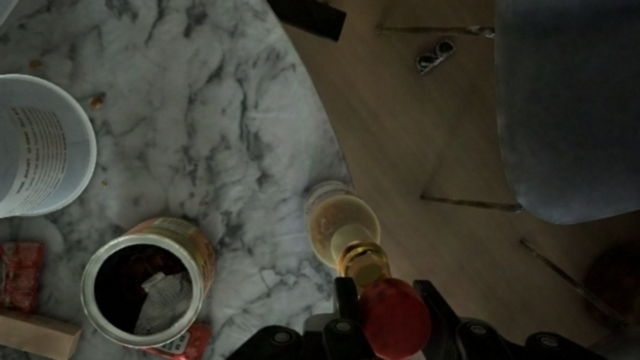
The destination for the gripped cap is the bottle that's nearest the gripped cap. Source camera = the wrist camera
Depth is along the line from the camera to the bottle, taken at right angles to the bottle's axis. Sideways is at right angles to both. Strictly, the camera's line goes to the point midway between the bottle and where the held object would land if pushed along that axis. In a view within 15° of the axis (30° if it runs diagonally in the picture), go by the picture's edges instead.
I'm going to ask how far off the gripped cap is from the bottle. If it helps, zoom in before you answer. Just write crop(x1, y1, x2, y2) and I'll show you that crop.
crop(300, 200, 460, 360)
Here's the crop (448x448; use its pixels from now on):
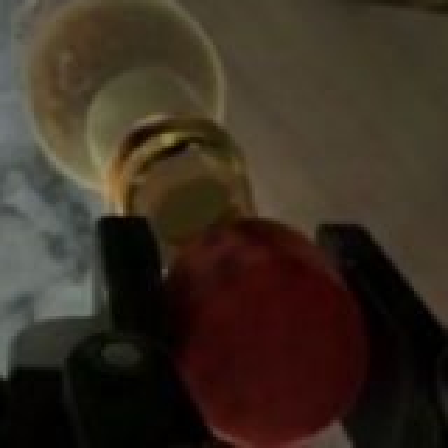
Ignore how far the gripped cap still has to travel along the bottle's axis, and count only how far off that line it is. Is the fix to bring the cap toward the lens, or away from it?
Away from the lens, 1.8 mm.
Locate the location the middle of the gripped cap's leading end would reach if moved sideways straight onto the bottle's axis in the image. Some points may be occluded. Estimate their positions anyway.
(254, 316)
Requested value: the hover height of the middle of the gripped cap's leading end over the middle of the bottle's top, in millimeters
32.9 mm
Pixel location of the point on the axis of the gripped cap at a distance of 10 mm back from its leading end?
(267, 343)
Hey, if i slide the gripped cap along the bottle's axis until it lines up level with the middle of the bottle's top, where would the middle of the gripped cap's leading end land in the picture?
(196, 216)
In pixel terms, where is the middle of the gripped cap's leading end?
(248, 305)
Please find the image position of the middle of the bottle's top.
(202, 225)
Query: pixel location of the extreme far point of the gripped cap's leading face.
(290, 379)
